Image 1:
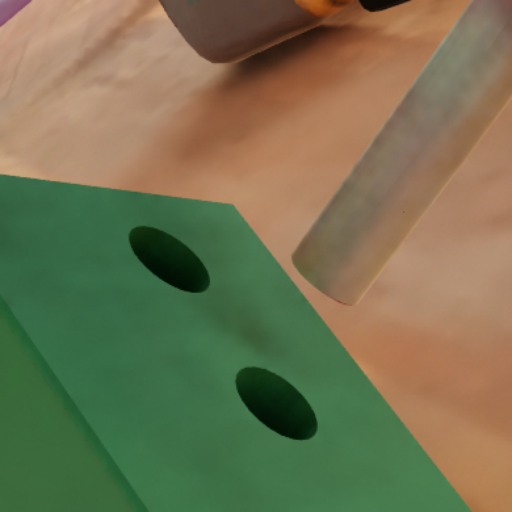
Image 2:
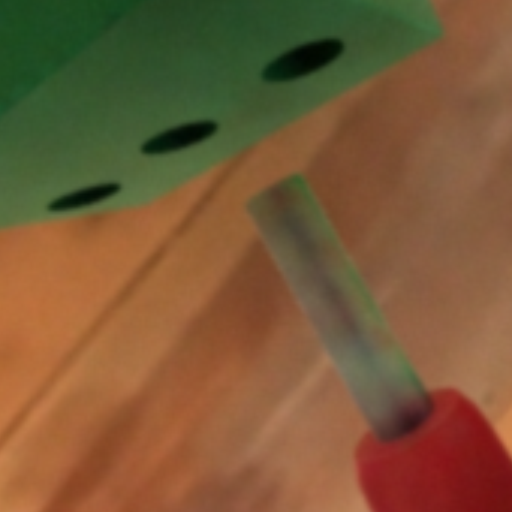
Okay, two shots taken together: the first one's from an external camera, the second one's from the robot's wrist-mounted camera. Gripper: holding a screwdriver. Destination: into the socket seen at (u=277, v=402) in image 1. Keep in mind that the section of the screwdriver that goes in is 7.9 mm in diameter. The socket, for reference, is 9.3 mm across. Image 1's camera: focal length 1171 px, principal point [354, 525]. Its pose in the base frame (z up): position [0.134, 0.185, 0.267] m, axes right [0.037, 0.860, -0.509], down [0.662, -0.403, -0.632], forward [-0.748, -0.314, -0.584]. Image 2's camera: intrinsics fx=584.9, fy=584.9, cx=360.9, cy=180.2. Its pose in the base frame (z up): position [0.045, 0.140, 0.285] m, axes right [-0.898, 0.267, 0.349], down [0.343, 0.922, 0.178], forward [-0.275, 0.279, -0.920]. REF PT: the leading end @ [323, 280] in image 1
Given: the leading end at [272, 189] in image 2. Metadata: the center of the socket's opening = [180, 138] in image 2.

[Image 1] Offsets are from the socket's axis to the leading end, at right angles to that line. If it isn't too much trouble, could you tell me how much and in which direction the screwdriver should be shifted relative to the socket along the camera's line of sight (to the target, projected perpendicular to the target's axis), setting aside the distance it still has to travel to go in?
7 mm toward the camera
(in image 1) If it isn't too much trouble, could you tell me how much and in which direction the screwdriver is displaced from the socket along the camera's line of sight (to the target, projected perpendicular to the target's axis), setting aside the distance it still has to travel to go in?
7 mm away from the camera
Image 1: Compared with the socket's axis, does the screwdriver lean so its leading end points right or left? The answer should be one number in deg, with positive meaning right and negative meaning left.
3
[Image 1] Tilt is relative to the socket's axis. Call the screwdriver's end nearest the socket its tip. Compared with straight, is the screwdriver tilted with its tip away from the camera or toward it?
It's tilted with its tip toward the camera.
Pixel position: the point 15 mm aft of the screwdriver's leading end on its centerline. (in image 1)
[418, 148]
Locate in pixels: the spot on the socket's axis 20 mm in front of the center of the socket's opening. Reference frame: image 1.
[407, 247]
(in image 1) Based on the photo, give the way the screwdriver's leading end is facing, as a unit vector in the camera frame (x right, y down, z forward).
[-0.58, 0.70, 0.41]
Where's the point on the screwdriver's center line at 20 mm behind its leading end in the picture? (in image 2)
[357, 338]
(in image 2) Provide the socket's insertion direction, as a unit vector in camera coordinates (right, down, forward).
[-0.38, -0.92, 0.10]
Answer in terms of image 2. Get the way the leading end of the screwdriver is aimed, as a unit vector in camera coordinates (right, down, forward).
[-0.50, -0.86, 0.06]
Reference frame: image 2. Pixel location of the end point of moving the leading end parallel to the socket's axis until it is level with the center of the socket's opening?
[242, 114]
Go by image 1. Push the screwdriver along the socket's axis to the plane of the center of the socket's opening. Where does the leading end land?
[266, 351]
